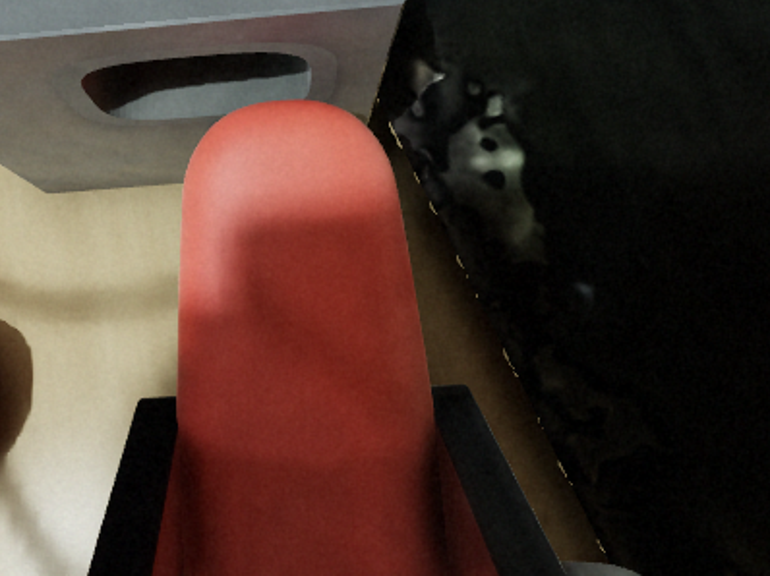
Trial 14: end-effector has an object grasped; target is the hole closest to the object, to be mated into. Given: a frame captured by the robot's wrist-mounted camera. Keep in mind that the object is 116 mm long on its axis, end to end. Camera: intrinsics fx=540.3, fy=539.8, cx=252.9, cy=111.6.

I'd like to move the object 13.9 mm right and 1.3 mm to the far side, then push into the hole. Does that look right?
Not yet. That move goes the wrong way. Swing the object's back end 18° to the near side, pivoting on its leading end. Move the object 13.9 mm left and 1.3 mm to the far side. Then push it straight in.
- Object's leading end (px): [282, 102]
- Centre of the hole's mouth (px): [199, 89]
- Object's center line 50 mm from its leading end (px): [303, 415]
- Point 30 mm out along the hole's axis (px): [203, 268]
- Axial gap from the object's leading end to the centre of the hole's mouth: 3.8 mm
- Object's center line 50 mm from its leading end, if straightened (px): [312, 449]
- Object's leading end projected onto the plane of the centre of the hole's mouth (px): [280, 82]
